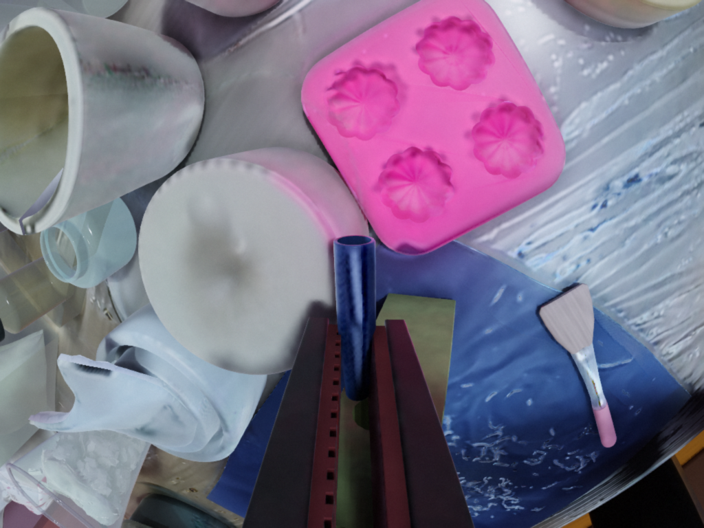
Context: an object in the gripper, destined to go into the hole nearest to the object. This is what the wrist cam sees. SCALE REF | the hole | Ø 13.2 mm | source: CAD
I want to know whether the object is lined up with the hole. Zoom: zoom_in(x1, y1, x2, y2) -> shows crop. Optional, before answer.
zoom_in(240, 290, 460, 510)
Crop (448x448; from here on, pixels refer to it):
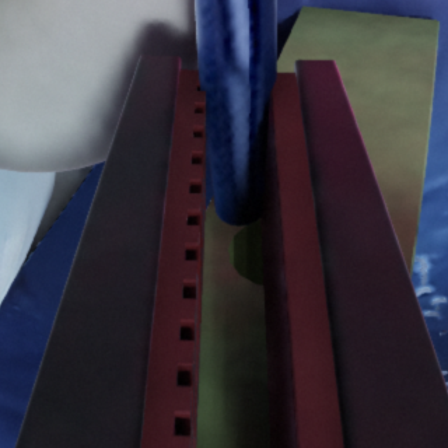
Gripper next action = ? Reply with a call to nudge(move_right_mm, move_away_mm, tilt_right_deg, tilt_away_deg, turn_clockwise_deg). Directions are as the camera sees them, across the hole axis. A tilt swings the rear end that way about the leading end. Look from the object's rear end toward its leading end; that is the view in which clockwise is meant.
nudge(4.9, 2.3, 1, -3, 0)
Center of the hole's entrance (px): (278, 251)
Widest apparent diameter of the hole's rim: 99 px
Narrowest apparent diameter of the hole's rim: 69 px
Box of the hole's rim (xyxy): [228, 218, 328, 287]
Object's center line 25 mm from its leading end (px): (236, 34)
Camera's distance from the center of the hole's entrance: 10.1 cm
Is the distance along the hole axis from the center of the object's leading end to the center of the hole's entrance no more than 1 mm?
No
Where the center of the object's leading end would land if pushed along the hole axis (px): (241, 263)
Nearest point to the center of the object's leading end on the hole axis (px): (280, 203)
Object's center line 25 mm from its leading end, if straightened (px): (239, 40)
